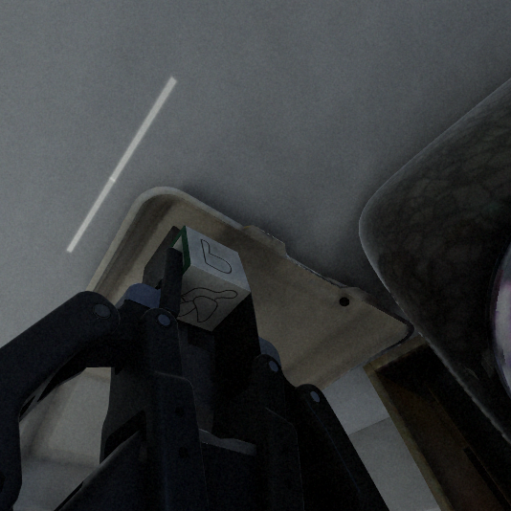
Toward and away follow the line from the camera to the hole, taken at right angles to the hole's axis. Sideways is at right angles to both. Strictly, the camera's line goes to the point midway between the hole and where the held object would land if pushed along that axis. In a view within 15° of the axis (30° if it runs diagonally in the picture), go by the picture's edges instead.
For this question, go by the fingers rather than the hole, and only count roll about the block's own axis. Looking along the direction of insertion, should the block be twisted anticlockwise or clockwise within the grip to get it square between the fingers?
clockwise

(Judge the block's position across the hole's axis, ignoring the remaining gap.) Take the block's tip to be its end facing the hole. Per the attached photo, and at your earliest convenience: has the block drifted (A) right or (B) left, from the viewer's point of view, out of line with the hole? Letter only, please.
B

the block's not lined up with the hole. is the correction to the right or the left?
to the right

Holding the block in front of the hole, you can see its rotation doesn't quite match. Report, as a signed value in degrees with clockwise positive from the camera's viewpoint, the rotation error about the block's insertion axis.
-3 degrees

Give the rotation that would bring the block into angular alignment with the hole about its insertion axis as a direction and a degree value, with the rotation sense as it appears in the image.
clockwise 3 deg

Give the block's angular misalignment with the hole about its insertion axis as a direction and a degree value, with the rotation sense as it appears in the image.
anticlockwise 3 deg
